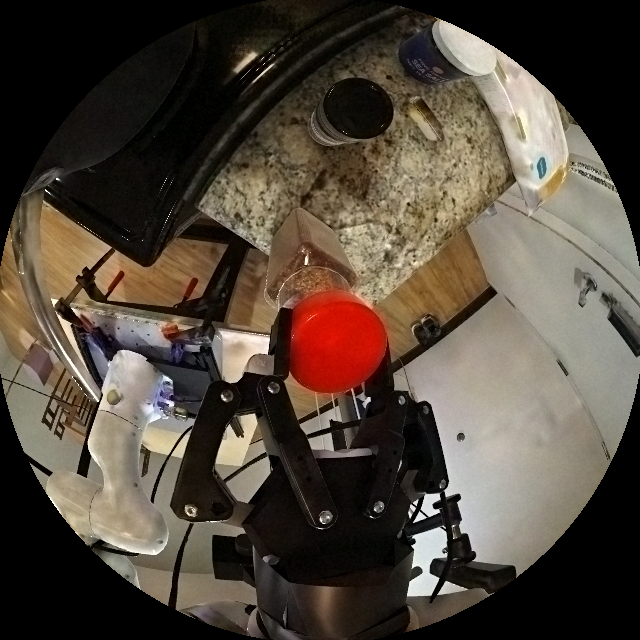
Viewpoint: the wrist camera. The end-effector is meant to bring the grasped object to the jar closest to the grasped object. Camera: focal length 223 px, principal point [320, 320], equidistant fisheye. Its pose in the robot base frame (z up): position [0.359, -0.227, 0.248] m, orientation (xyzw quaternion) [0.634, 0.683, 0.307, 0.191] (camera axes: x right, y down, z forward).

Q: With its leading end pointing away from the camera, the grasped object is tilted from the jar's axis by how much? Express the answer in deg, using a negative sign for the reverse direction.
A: 18

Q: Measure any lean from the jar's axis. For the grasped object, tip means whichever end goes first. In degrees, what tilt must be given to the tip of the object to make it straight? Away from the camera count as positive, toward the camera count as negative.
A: -18°

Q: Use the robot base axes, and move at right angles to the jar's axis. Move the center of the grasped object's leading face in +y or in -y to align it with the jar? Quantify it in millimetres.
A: 5.3 mm -y

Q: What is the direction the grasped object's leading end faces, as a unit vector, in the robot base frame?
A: [0.34, -0.06, -0.94]

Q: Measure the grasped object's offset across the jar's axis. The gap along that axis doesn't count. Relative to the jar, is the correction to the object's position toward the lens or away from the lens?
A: Toward the lens

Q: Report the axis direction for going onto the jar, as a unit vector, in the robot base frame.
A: [0.00, 0.00, -1.00]

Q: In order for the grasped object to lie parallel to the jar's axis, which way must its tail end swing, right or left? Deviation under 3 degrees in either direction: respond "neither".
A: left

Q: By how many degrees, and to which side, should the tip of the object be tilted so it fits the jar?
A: 9° to the right

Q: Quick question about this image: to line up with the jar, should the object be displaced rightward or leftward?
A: It should be displaced leftward.
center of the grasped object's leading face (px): [329, 335]
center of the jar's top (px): [318, 320]
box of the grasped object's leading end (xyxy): [281, 289, 372, 374]
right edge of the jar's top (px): [358, 312]
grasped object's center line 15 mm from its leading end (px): [336, 347]
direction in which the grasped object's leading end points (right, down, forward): [-0.22, -0.37, 0.90]
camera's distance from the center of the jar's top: 14.0 cm
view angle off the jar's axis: 43 degrees
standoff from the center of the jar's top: 11.4 mm
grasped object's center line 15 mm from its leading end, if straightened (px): [333, 354]
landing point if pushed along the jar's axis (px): [326, 322]
